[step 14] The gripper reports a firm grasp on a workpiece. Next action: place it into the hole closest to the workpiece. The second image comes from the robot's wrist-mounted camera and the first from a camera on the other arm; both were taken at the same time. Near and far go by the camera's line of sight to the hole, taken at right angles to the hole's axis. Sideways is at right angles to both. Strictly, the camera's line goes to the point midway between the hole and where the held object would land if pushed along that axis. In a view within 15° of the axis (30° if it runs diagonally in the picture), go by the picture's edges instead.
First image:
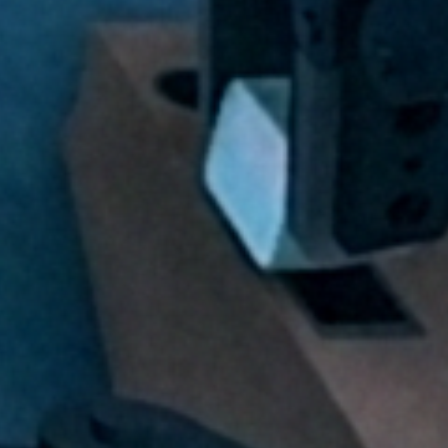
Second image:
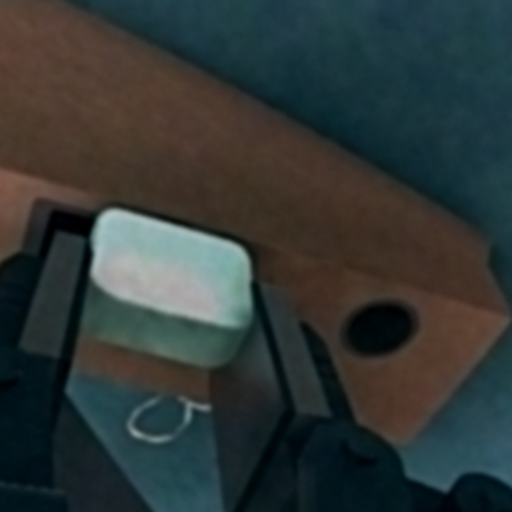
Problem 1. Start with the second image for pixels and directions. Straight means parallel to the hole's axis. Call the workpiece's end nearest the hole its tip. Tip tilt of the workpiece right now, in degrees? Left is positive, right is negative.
-2°

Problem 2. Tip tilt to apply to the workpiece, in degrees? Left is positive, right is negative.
+2°

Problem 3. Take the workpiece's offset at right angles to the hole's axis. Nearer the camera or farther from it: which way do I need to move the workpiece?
Farther from it.

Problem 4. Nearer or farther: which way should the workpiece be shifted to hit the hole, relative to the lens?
Farther

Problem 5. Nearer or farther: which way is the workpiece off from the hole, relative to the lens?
Nearer

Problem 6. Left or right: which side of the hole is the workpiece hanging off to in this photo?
right

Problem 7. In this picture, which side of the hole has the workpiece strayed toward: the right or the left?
It has strayed toward the right.

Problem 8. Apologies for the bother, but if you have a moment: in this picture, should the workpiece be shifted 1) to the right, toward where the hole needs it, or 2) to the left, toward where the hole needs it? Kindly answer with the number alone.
2
